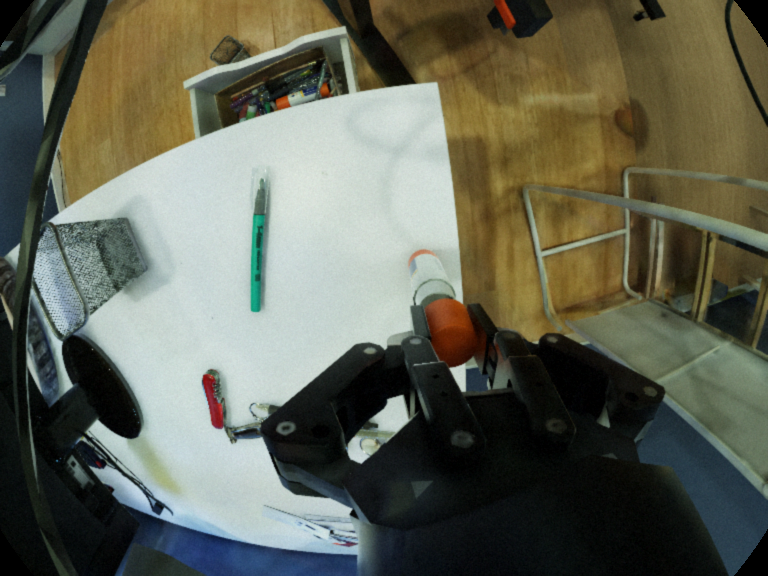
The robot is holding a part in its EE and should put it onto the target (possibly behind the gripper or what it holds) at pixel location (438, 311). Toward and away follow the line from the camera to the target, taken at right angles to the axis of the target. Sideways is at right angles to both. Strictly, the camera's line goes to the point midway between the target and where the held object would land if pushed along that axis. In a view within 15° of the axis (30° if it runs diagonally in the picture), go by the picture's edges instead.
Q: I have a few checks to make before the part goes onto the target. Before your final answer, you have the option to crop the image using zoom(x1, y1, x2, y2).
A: zoom(390, 260, 490, 360)
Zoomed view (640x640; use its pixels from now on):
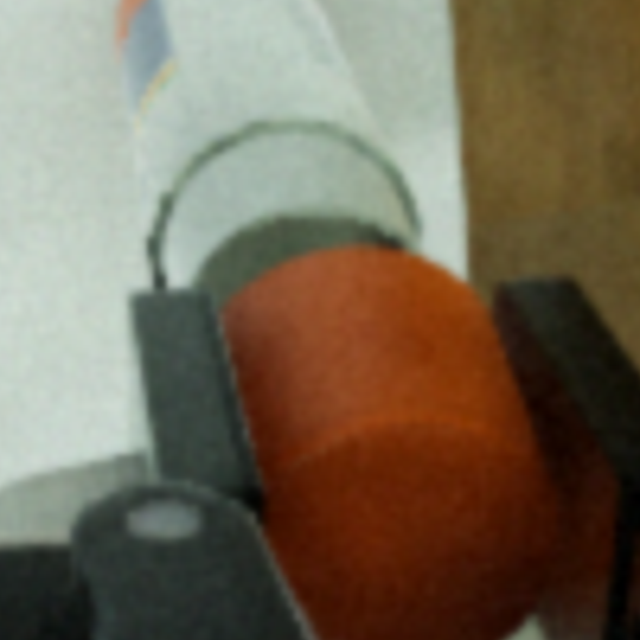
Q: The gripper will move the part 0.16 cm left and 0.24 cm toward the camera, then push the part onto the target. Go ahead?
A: No. Tilt the part's tail end 7.6° toward the camera, pivoting on its leading end. Then make that move, and push it straight on.
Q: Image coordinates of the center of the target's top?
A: [311, 331]
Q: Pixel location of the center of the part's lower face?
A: [346, 382]
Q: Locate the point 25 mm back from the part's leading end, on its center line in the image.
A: [393, 565]
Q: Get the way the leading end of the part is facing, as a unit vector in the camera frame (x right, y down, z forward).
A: [0.01, -0.47, 0.88]
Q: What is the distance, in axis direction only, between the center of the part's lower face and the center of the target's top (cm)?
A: 0.67 cm
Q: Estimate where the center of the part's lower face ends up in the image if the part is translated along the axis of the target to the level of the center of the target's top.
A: [335, 349]
